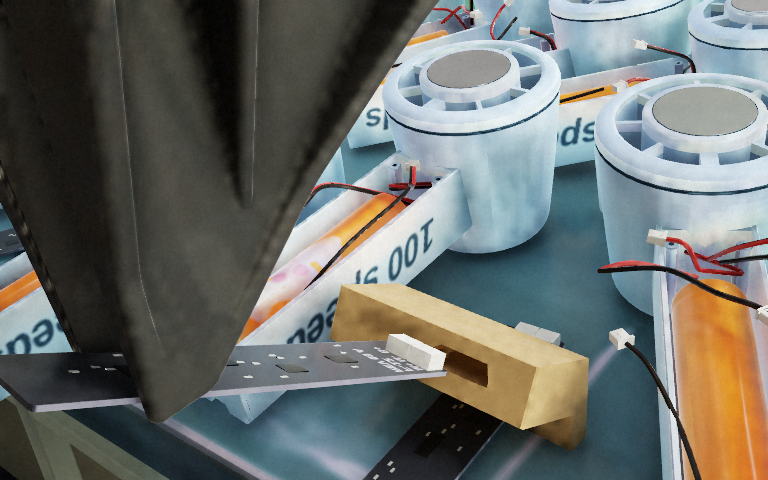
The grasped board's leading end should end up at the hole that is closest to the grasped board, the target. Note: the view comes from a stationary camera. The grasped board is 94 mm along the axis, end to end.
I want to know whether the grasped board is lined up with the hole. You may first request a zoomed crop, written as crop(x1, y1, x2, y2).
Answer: crop(80, 40, 520, 480)
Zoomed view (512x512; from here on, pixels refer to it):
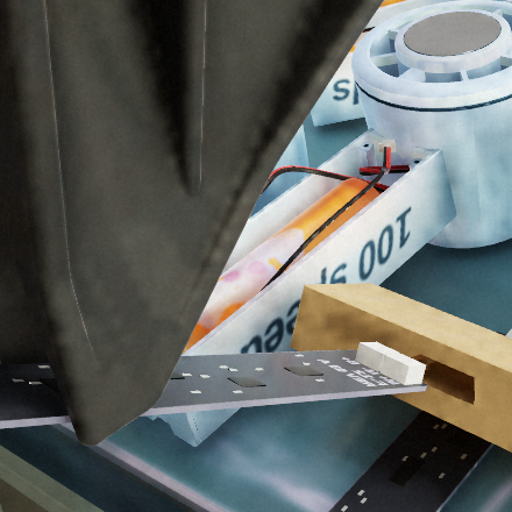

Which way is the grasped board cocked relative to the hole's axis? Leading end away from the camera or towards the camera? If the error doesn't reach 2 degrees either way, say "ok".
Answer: towards

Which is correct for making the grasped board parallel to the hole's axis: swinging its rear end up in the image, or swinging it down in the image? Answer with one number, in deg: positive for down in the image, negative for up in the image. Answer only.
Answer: 3

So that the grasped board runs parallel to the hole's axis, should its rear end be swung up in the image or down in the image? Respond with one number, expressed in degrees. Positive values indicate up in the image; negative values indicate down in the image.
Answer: -3

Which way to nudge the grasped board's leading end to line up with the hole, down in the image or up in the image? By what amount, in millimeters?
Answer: down, 3.8 mm

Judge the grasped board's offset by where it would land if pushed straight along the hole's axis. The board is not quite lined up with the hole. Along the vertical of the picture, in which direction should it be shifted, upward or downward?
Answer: Downward
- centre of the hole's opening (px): (435, 374)
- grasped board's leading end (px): (393, 360)
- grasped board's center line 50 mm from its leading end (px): (188, 370)
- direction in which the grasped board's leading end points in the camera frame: [0.67, 0.06, 0.74]
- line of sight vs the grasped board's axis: 40 degrees
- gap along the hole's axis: 13.0 mm
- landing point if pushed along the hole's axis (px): (430, 356)
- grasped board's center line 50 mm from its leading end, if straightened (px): (203, 383)
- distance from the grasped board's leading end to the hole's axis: 3.8 mm
